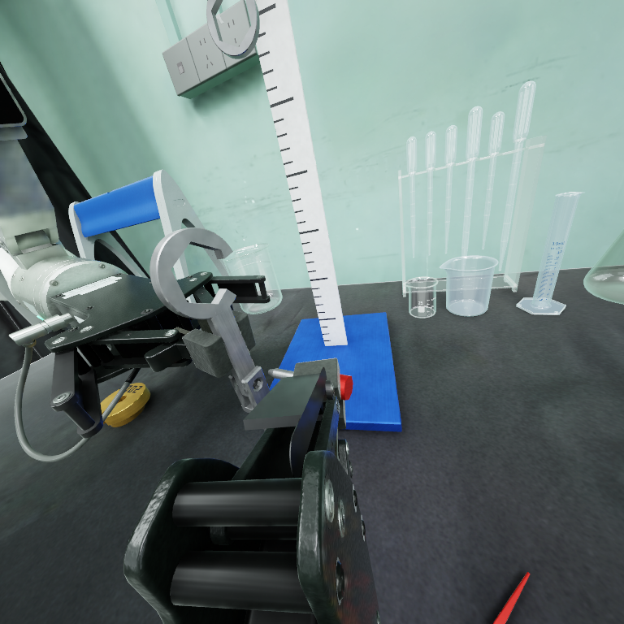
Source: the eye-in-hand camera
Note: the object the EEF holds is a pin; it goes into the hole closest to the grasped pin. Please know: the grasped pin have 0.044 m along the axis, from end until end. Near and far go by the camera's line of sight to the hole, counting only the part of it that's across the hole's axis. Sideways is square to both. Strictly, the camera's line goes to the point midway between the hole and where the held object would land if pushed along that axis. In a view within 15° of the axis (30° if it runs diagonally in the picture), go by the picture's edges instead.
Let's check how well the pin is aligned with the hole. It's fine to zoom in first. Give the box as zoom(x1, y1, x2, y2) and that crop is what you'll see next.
zoom(220, 330, 320, 430)
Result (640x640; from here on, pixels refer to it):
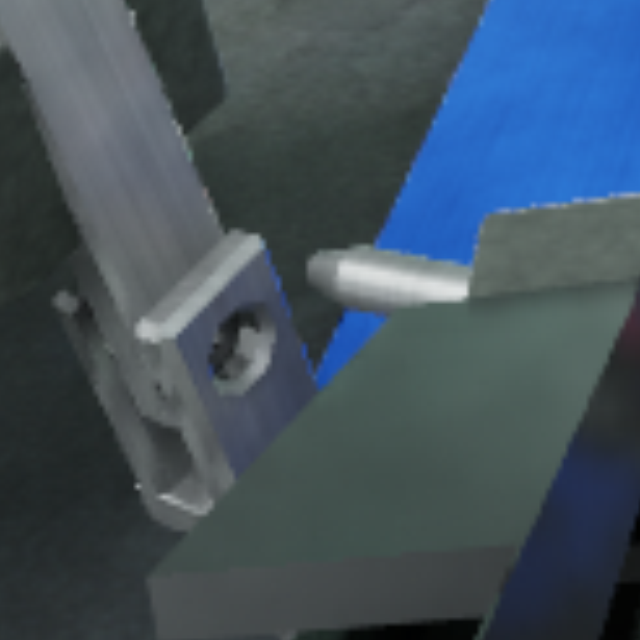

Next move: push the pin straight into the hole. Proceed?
Not yet. Tilt the pin's tail end 4 degrees down in the image, pivoting on its leading end. Shift the pin 7.3 mm down in the image and 2.8 mm closer to the camera. Then slide it straight in.

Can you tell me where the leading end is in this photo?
[314, 269]

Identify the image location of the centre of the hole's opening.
[242, 347]

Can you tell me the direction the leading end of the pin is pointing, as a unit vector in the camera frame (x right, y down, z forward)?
[-0.86, -0.03, 0.50]

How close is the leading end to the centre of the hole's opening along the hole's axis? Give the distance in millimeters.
2.0 mm

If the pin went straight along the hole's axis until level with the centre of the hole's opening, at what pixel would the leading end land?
[296, 263]
